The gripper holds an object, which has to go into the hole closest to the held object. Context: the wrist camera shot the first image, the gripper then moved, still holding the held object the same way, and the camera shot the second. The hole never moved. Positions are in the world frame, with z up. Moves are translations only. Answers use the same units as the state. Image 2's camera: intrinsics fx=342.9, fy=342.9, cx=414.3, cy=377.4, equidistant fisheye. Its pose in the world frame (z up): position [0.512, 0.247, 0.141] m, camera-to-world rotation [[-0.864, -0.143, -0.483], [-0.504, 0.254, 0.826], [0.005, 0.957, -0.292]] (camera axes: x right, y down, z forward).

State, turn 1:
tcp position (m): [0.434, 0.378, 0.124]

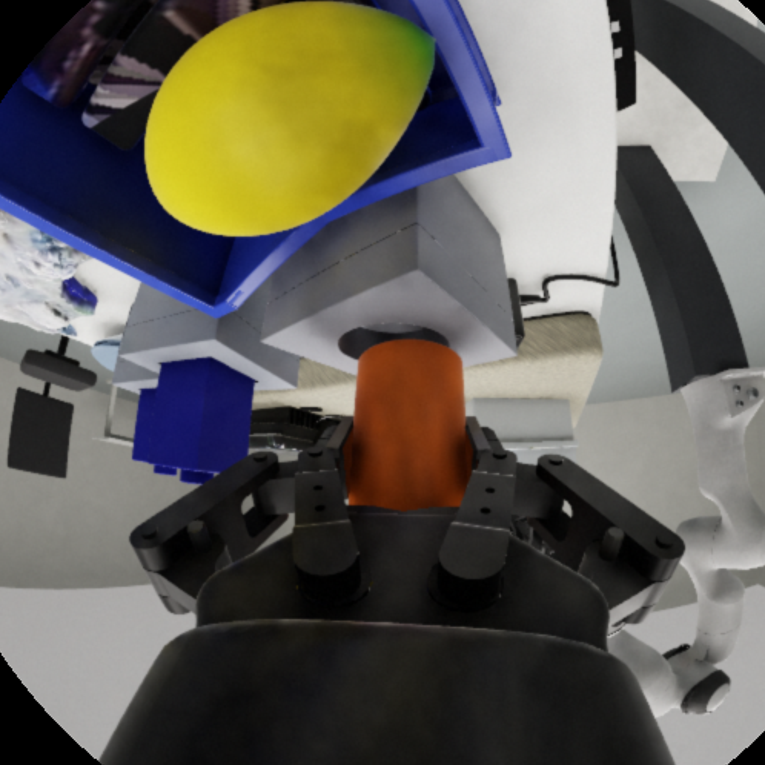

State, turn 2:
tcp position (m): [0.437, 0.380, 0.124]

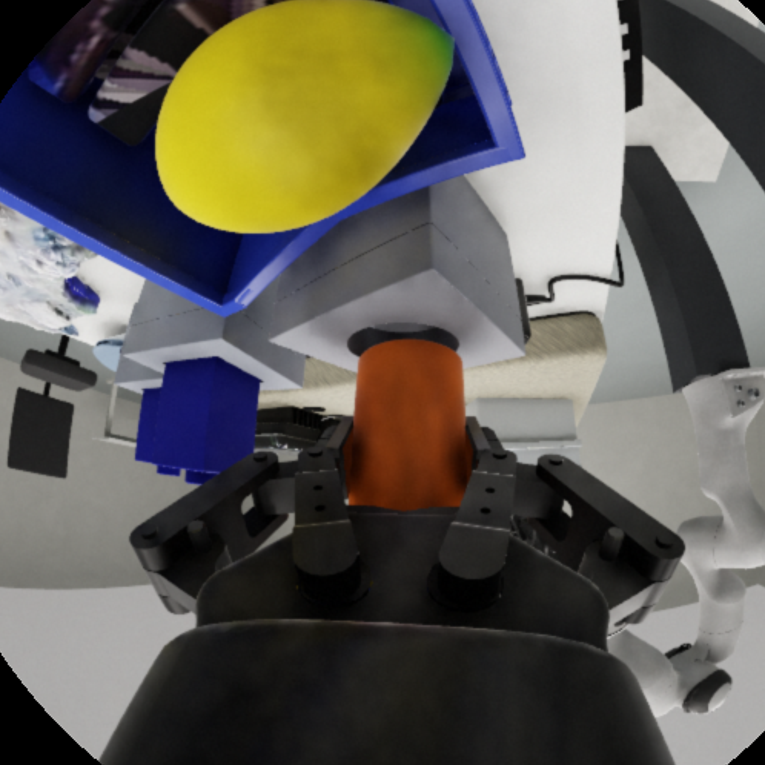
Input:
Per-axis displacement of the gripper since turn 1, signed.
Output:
[0.003, 0.002, 0.000]

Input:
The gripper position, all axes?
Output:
[0.437, 0.380, 0.124]
